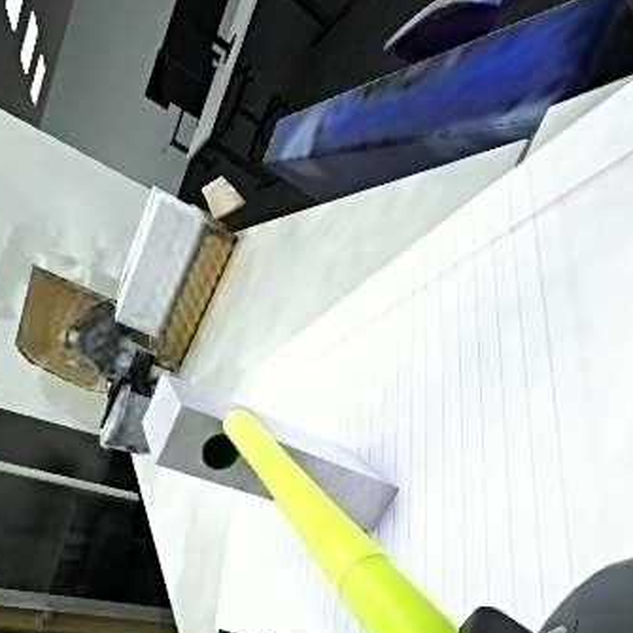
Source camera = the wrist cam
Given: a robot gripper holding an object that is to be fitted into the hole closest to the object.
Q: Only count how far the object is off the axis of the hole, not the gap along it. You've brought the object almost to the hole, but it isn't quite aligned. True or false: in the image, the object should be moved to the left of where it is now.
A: True
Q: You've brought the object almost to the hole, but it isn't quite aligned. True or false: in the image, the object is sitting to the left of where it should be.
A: False
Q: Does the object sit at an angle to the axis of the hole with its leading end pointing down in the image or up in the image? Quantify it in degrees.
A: 7° up
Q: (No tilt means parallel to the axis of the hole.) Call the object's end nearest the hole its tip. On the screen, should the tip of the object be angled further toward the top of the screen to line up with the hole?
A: No
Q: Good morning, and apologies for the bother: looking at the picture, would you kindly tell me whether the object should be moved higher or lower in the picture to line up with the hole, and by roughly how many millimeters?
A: Lower, by 14.3 mm
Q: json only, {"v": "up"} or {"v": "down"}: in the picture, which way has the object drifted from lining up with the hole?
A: {"v": "up"}
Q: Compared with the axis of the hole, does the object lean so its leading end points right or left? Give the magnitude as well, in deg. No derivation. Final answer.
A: 4° left
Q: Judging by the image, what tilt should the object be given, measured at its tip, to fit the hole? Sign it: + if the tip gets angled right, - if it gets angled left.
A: 4°
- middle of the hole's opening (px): (220, 452)
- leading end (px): (236, 421)
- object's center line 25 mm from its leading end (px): (265, 457)
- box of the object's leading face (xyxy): [222, 407, 250, 434]
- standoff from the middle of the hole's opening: 7.1 mm
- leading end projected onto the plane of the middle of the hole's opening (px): (230, 414)
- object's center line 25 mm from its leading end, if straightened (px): (260, 449)
